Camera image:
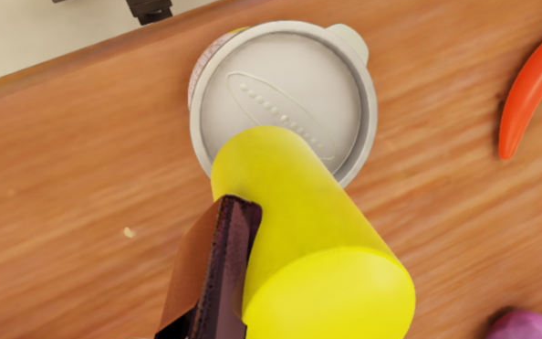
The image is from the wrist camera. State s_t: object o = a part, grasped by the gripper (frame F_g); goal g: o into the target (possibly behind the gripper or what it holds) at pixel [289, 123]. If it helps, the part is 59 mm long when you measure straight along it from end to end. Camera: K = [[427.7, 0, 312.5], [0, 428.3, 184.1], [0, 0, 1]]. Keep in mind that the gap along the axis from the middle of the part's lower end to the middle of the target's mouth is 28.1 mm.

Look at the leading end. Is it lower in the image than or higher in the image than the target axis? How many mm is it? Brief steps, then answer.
Leading end at (265,176), target at (289,123)
Gap along the axis ≈ 28.1 mm
Pushed straight in, it lands at (249,151)
Its miss has a component of 25.5 px down in the image
Scale that way ≈ 2.89 px/mm
Offset = 25.5 / 2.89 = 8.8 mm
=> 8.8 mm lower
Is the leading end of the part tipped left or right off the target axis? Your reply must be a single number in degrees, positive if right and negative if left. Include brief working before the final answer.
Leading end at (265,176)
50 mm back along its center line: (314,290)
If it were straight, that would be at (319,261)
The difference has a component of 4.3 px left
At about 5.48 px/mm, that's 4.3 / 5.48 = 0.8 mm
Its back end leans asin(0.8 / 50) = 1° that way, so its leading end points right
=> 1
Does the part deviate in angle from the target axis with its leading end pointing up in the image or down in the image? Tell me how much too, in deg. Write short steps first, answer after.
Leading end at (265,176)
50 mm back along its center line: (314,290)
If it were straight, that would be at (319,261)
The difference has a component of 29.4 px down in the image
At about 4.96 px/mm, that's 29.4 / 4.96 = 5.9 mm
Its back end leans asin(5.9 / 50) = 7° that way, so its leading end points up in the image
=> 7° up
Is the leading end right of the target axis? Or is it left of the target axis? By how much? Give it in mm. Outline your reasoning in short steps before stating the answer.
Leading end at (265,176), target at (289,123)
Gap along the axis ≈ 28.1 mm
Pushed straight in, it lands at (249,151)
Its miss has a component of 41.4 px left
Scale that way ≈ 2.9 px/mm
Offset = 41.4 / 2.9 = 14.3 mm
=> 14.3 mm left
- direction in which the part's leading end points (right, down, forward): [-0.27, -0.43, 0.86]
